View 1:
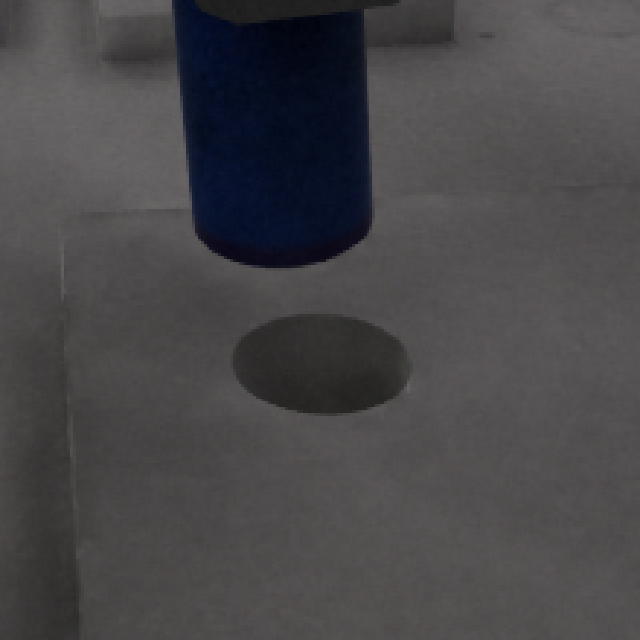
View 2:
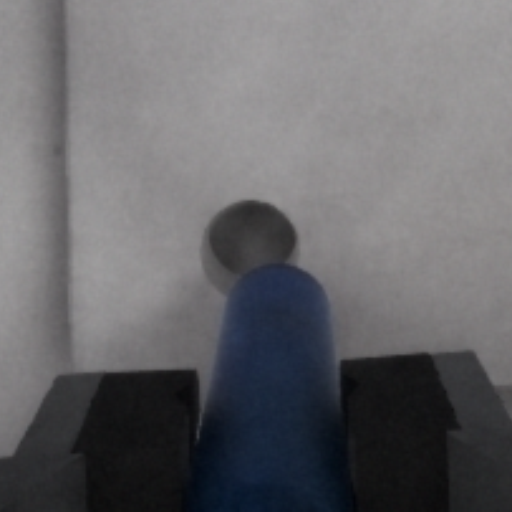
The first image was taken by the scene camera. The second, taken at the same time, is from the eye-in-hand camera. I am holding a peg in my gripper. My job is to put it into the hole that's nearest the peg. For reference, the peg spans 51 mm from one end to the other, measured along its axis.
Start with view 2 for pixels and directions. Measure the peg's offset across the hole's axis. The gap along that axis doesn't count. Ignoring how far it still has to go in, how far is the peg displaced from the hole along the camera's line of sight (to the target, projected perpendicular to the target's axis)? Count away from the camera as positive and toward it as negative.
+3.4 mm

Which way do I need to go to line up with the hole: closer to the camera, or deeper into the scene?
Closer to the camera.

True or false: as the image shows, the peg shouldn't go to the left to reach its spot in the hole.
False

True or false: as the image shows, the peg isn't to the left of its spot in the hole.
True

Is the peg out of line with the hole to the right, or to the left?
right

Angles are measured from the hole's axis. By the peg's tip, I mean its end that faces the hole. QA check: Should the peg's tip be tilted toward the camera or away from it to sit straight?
The tip should be tilted 4° away from the camera.

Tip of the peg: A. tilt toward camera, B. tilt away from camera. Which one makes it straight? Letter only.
B

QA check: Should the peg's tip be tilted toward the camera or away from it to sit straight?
The tip should be tilted 4° away from the camera.
